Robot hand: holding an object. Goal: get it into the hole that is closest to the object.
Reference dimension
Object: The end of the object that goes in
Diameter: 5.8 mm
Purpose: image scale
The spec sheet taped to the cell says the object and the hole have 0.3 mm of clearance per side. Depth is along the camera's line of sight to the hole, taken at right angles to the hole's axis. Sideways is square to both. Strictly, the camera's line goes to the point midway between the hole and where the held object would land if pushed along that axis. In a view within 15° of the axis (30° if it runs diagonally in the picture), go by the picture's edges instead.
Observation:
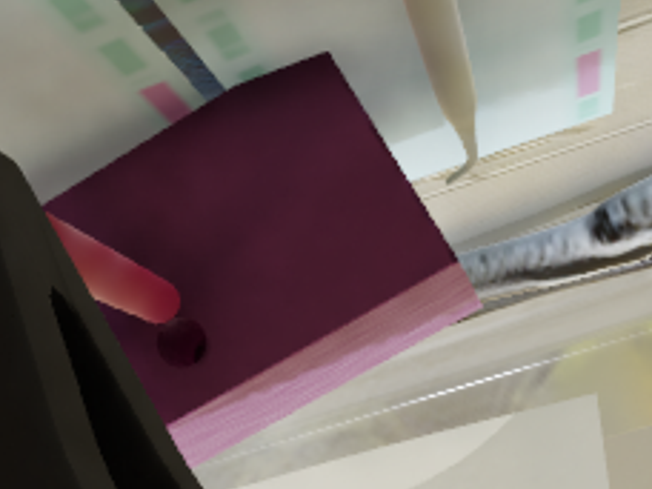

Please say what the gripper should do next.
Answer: Shift the object 3 mm down in the image and 4 mm closer to the camera. Then guide it straight in.
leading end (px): (160, 303)
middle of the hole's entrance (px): (181, 342)
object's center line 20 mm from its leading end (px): (111, 279)
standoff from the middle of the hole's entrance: 2 mm
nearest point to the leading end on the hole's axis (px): (178, 340)
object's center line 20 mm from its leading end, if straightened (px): (114, 279)
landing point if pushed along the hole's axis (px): (164, 304)
